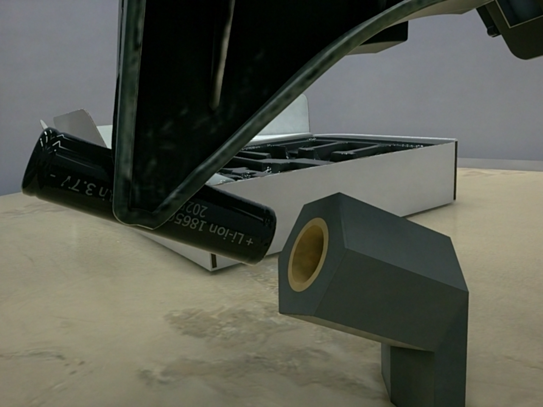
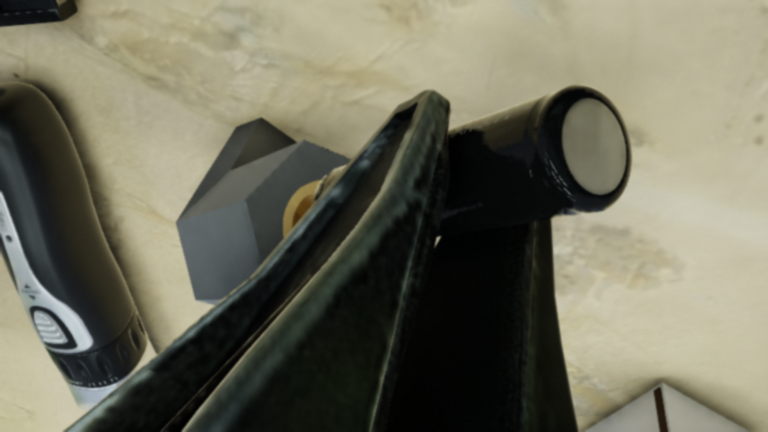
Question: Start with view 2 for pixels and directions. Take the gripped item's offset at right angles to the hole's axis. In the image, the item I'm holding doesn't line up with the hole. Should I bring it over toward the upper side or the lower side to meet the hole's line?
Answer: lower
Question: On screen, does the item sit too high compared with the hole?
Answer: Yes
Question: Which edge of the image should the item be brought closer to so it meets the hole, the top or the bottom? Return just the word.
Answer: bottom
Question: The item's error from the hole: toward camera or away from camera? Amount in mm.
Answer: Toward camera, 5.4 mm.
